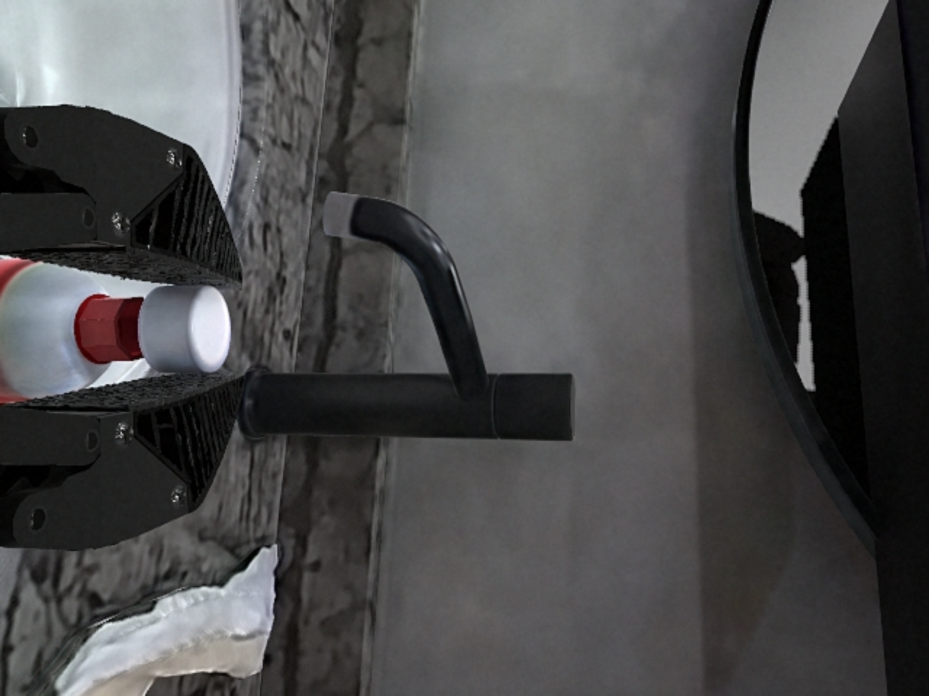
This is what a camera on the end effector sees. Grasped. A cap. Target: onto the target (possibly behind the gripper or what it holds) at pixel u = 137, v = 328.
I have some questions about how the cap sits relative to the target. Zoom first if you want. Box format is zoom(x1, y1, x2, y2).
zoom(40, 200, 250, 410)
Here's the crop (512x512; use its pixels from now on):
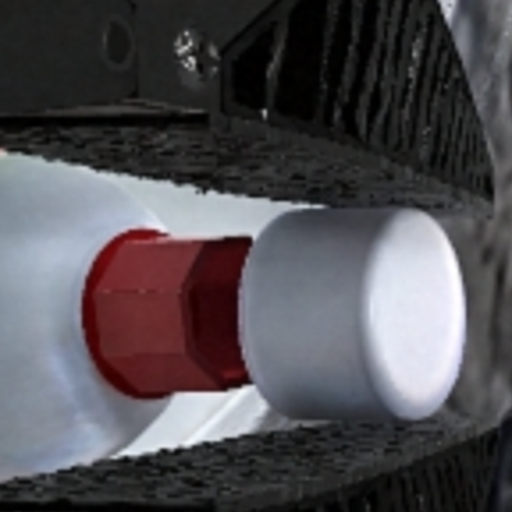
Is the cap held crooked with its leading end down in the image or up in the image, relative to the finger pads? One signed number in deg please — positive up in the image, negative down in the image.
0
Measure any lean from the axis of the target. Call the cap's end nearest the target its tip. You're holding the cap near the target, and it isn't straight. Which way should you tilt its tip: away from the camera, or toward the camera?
away
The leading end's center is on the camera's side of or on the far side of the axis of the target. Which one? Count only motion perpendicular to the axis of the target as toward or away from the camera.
camera's side
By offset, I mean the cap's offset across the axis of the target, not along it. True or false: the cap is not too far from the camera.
True
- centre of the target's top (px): (236, 312)
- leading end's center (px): (292, 315)
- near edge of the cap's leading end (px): (232, 317)
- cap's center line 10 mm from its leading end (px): (381, 315)
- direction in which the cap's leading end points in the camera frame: [-1.00, 0.00, 0.09]
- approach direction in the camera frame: [-0.97, 0.01, 0.25]
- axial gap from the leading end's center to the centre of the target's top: 10 mm
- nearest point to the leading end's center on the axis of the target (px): (314, 310)
